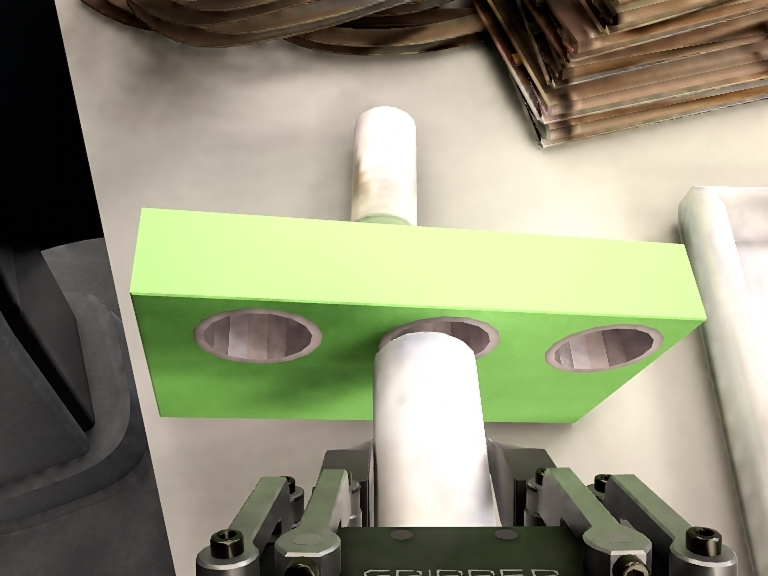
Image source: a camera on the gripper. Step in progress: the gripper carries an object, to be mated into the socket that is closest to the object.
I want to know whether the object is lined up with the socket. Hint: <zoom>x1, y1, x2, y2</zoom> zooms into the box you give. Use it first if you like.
<zoom>220, 210, 570, 560</zoom>
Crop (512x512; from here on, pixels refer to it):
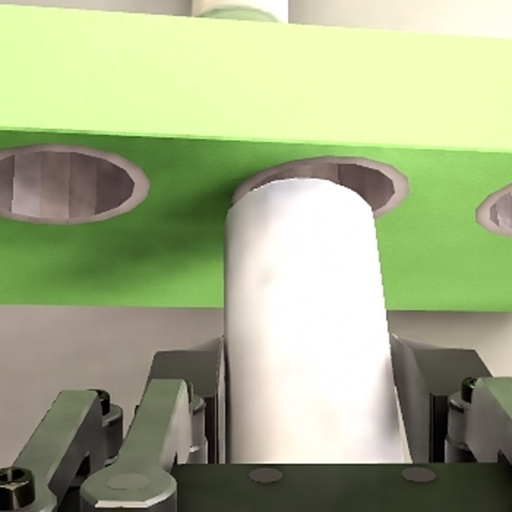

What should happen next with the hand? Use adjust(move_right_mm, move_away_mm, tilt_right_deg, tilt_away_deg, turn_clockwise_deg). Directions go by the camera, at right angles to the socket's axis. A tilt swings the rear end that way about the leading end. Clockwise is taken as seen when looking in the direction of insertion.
adjust(5.8, 5.1, 1, 11, 0)
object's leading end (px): (298, 217)
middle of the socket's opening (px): (320, 196)
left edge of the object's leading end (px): (226, 223)
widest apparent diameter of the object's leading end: 144 px
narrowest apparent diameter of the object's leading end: 82 px
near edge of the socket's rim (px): (318, 163)
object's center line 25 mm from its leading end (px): (304, 309)
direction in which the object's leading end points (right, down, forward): [-0.02, -0.76, 0.65]
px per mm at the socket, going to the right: 4.1
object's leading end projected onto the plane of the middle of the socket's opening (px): (295, 189)
